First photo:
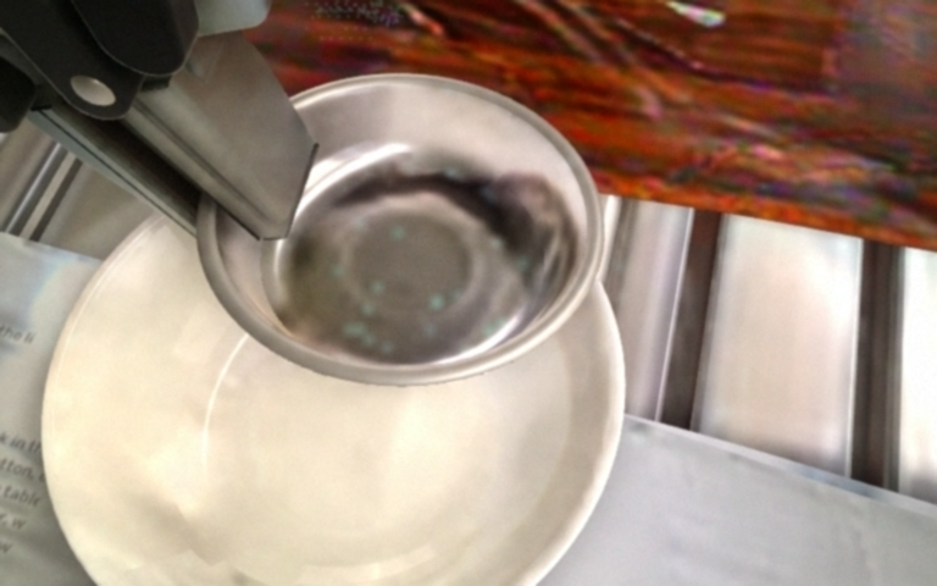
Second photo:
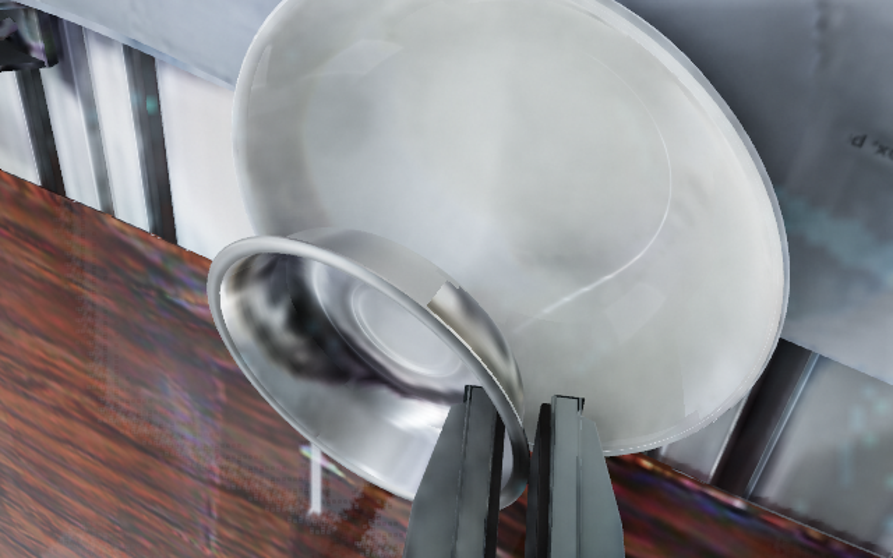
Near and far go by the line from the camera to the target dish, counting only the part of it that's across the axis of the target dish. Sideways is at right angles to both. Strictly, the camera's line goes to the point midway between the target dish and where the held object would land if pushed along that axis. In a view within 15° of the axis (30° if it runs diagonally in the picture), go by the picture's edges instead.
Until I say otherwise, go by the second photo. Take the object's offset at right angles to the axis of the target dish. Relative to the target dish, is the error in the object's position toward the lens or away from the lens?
Away from the lens
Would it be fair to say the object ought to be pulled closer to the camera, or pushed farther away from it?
pulled
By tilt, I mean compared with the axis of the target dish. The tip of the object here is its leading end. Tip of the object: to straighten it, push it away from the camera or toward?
Away
